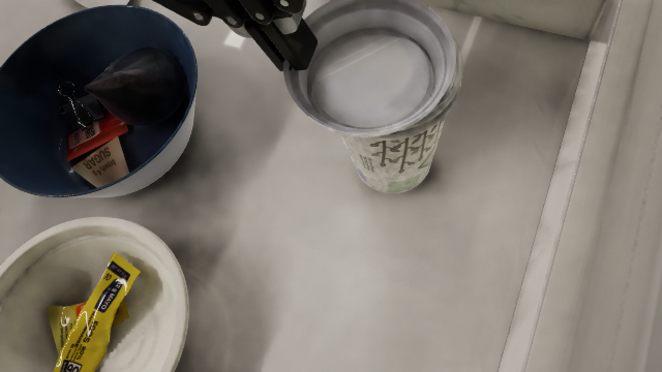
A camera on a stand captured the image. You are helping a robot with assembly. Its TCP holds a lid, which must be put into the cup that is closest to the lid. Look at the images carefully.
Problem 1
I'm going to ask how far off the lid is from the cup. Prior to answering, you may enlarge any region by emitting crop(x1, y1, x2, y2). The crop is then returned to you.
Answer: crop(180, 0, 520, 340)
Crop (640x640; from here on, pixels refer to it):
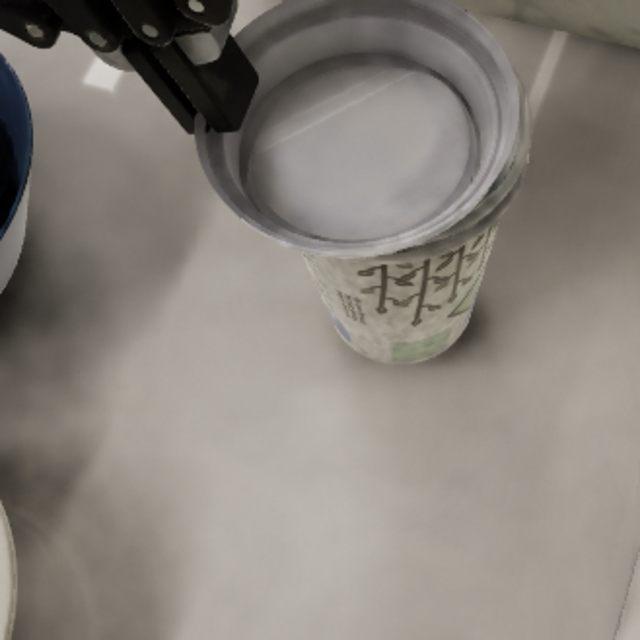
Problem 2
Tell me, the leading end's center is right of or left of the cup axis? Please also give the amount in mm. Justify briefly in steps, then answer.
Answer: Leading end at x=358, y=150, cup at x=387, y=122
Gap along the axis ≈ 11.5 mm
Pushed straight in, it lands at x=360, y=172
Its miss has a component of 31.0 px left
Scale that way ≈ 3.2 px/mm
Offset = 31.0 / 3.2 = 9.7 mm
So: 9.7 mm left
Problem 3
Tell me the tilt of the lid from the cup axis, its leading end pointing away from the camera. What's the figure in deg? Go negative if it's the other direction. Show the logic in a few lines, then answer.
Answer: If it were straight, the lid would be seen about 36° from end-on
It's seen about 35° from end-on
Its tail end leans 36 - 35 = 1° towards the camera, so its leading end points away from the camera
So: 1
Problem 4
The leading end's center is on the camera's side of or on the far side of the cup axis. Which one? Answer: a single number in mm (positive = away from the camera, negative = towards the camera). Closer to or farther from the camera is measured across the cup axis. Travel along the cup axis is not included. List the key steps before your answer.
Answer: Leading end at x=358, y=150, cup at x=387, y=122
Gap along the axis ≈ 11.5 mm
Pushed straight in, it lands at x=360, y=172
Its miss has a component of 46.2 px towards the camera
Scale that way ≈ 2.63 px/mm
Offset = 46.2 / 2.63 = 17.6 mm
So: -17.6
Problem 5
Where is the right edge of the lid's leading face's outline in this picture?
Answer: x=482, y=136
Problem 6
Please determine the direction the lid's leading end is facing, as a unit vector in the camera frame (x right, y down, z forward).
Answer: [0.13, 0.40, 0.91]
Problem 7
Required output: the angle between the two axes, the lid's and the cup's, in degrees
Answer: 1
